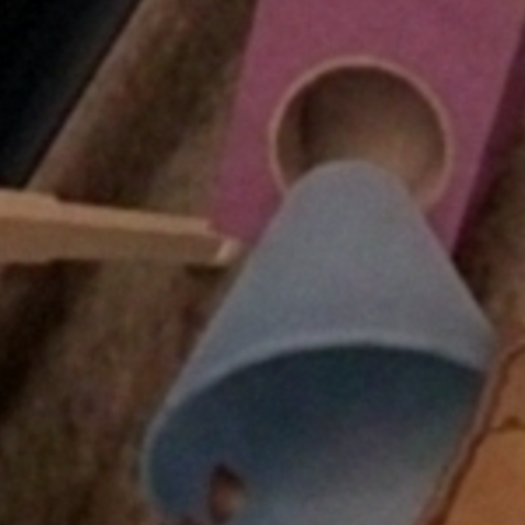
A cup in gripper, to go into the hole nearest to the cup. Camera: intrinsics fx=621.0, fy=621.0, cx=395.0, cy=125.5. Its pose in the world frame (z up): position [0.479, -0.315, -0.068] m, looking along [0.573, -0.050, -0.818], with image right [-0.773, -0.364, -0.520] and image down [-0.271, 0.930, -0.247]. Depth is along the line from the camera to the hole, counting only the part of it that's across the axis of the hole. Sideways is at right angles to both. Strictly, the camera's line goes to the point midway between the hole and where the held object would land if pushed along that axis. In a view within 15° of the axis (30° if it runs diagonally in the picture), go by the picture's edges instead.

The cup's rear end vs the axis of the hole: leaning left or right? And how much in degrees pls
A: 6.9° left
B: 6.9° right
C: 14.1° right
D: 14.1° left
C

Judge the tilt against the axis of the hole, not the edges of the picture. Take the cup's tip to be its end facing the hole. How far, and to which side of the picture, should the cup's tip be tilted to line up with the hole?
14.1° to the right

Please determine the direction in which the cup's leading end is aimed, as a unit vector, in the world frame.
[0.68, -0.47, -0.56]

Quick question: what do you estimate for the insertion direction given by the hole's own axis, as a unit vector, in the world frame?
[0.56, -0.26, -0.78]

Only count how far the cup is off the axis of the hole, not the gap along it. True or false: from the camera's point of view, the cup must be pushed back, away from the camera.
False

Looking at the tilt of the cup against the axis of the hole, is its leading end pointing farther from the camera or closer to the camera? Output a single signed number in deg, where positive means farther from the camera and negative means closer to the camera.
-12.8

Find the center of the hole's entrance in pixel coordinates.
(359,149)

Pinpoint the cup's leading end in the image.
(348,210)

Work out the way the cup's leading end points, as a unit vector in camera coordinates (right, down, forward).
[-0.07, -0.48, 0.87]

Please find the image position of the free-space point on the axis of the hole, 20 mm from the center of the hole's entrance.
(352,164)

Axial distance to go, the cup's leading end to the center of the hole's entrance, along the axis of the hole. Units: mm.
Can't tell exactly at this size: about 13 to 36 mm. A closer look would settle it.

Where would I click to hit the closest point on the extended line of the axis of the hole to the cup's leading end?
(353,162)

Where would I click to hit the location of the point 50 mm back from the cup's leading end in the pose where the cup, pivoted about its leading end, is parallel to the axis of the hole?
(320,275)
